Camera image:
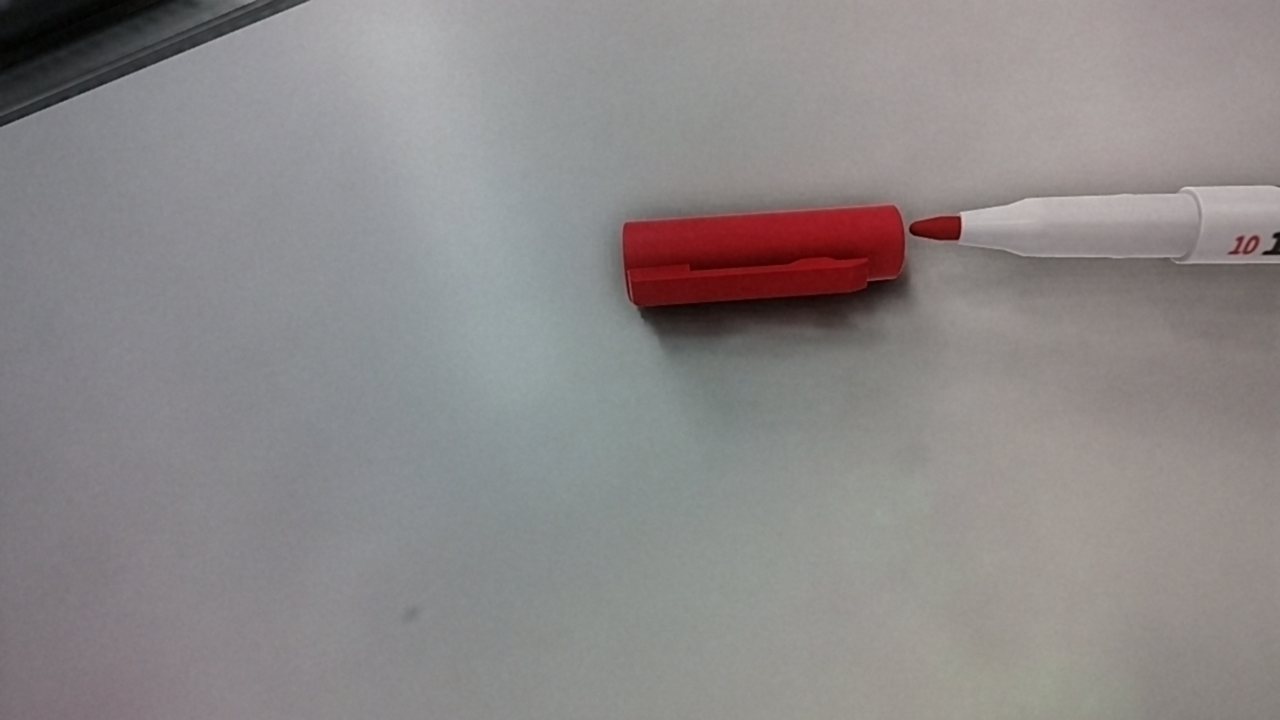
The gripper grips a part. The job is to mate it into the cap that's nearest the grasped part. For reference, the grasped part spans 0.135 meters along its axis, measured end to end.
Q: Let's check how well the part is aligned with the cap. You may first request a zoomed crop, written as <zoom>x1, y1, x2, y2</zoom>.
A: <zoom>870, 110, 1140, 380</zoom>
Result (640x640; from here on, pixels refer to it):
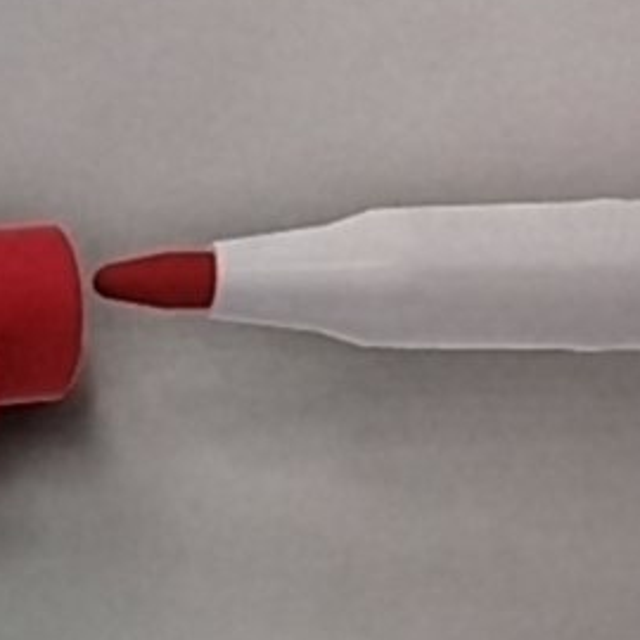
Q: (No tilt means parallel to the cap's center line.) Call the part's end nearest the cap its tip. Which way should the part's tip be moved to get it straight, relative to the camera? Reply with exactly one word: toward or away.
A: toward
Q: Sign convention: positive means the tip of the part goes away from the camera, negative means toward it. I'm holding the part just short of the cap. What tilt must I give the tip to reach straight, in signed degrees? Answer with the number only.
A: -6.4
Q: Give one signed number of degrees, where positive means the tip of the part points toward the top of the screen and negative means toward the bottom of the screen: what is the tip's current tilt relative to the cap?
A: 4.2
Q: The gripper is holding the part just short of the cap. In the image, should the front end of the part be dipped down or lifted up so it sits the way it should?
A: down
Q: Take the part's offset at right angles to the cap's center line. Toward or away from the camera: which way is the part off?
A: Toward the camera
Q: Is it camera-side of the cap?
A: Yes.
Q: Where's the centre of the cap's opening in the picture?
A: (57, 311)
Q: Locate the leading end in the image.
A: (92, 281)
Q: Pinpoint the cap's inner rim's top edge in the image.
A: (54, 234)
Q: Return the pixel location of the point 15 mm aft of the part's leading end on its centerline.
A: (359, 278)
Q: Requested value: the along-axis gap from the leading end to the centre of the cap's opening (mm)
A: 0.9
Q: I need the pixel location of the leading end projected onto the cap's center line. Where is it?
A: (71, 310)
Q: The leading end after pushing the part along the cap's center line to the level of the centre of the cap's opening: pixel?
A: (77, 282)
